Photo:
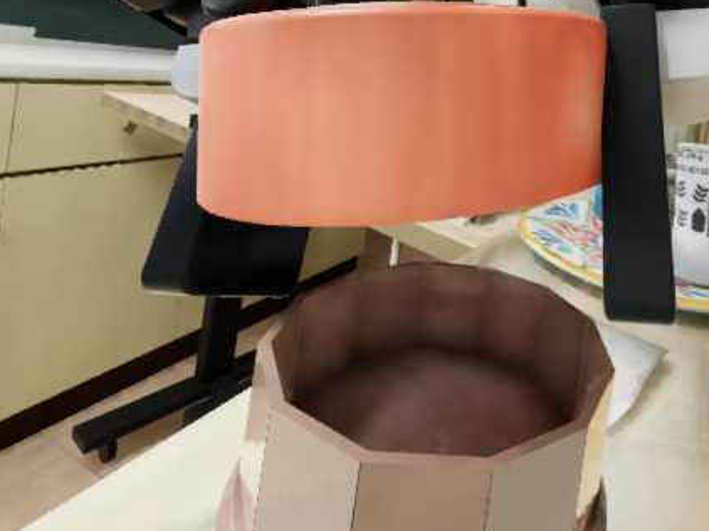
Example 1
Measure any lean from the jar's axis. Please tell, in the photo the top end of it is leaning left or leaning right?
left
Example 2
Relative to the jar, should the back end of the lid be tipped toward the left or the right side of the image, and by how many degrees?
Toward the right side, 10 degrees
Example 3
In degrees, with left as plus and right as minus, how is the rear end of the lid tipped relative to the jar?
+10°
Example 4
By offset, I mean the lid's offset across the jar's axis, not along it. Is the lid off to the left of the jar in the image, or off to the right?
It's off to the left.
